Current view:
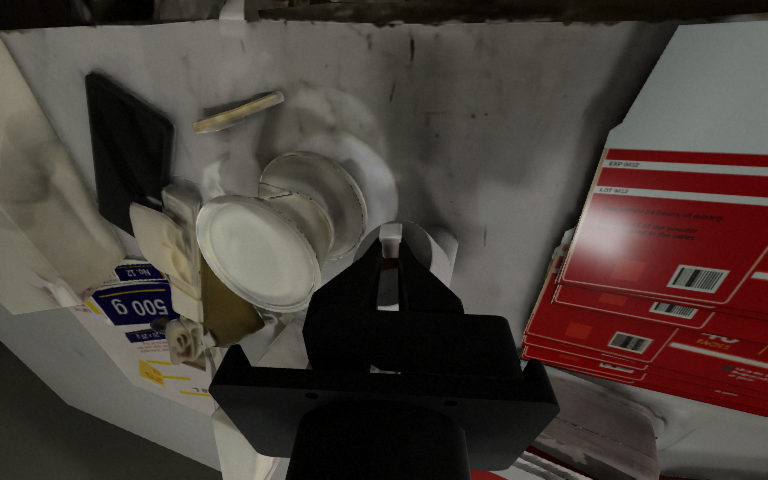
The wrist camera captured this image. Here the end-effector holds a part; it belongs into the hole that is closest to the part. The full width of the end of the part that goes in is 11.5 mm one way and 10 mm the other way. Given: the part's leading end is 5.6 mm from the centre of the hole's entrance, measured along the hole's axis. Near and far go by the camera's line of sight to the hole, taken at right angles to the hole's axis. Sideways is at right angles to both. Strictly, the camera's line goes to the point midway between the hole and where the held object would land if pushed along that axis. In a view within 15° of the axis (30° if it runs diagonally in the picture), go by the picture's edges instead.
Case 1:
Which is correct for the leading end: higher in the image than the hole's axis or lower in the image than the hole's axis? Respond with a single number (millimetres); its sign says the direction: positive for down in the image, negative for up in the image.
-5.1

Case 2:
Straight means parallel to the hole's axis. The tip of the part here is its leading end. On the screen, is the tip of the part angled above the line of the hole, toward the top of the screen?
No

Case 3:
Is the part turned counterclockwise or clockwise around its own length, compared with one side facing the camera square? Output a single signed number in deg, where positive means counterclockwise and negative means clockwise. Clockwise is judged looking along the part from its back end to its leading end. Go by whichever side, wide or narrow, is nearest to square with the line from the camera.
-6

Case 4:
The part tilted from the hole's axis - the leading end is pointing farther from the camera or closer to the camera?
farther

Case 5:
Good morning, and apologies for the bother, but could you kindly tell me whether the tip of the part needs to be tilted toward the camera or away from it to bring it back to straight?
Toward

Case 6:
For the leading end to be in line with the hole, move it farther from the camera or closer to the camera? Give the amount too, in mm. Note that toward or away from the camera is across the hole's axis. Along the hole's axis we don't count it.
1.3 mm farther
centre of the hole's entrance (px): (389, 260)
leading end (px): (391, 252)
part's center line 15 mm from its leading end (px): (390, 240)
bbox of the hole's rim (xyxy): [380, 250, 398, 270]
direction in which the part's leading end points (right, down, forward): [0.04, 0.49, 0.87]
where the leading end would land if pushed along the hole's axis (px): (395, 255)
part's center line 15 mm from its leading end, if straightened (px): (378, 242)
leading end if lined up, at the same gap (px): (384, 257)
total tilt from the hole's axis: 27°
